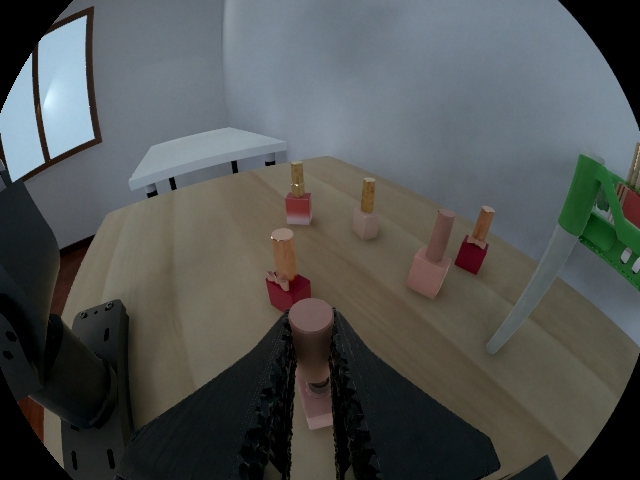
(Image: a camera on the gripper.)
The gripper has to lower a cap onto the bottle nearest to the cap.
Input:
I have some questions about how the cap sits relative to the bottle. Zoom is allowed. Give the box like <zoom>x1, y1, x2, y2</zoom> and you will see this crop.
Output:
<zoom>250, 300, 350, 400</zoom>
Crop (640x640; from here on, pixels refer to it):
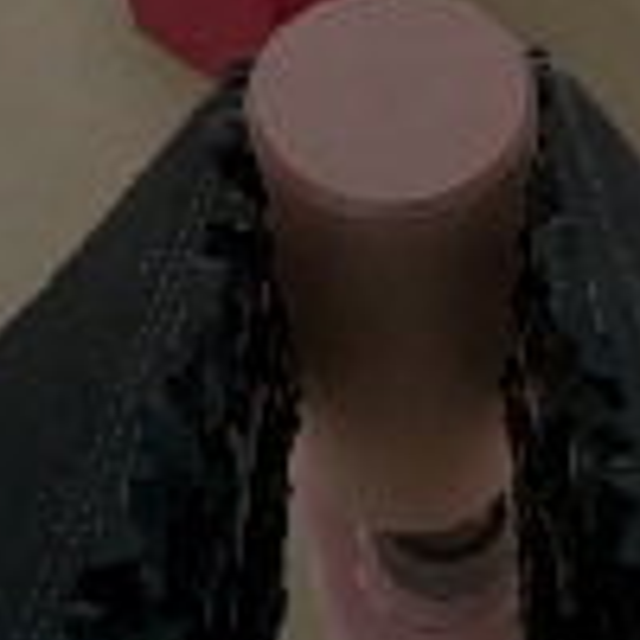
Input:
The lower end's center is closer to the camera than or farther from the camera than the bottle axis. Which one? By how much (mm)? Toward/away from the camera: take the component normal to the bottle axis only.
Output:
4.2 mm farther
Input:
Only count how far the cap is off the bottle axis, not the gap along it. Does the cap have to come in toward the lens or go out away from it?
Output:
in
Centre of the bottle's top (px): (443, 506)
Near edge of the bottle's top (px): (447, 566)
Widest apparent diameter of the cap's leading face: 231 px
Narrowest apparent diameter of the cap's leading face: 200 px
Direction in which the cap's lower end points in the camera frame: [0.00, 0.82, 0.58]
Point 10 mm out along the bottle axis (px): (442, 455)
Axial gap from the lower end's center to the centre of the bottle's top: 6.0 mm
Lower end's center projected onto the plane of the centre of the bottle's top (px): (410, 460)
